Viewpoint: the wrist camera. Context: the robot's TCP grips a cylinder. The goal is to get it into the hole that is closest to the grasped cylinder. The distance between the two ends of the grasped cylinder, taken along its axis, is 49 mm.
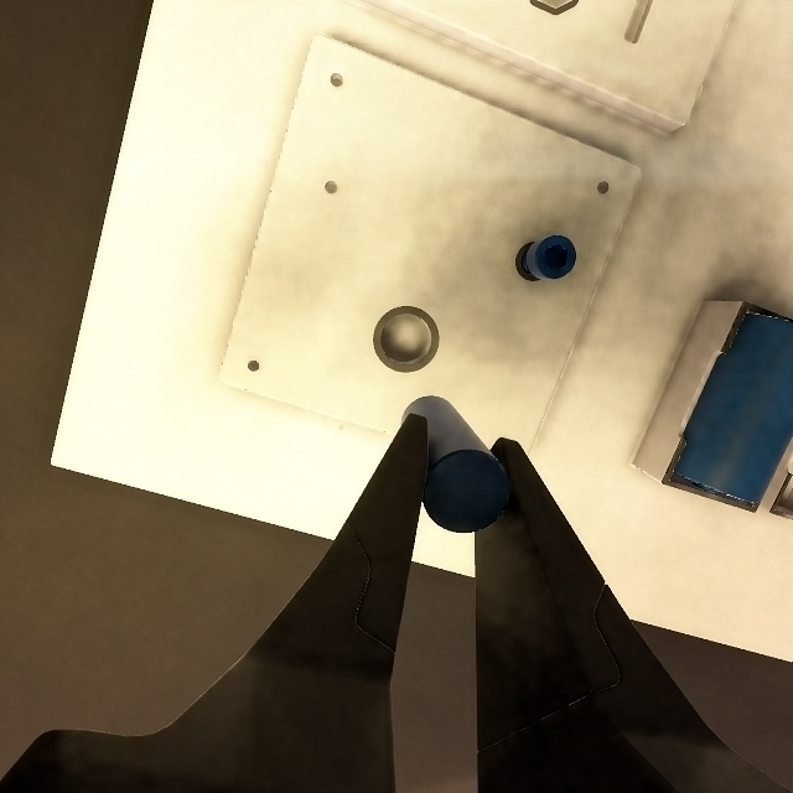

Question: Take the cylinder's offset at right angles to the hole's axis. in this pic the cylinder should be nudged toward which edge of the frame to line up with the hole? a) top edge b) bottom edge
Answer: a

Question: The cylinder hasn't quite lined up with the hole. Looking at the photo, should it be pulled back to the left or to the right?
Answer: It should be pulled back to the left.

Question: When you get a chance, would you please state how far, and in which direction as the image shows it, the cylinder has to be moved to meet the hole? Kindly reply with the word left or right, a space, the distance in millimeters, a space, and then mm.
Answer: left 3 mm

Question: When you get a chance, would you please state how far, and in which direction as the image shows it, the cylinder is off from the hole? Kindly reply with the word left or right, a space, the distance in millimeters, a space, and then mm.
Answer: right 3 mm
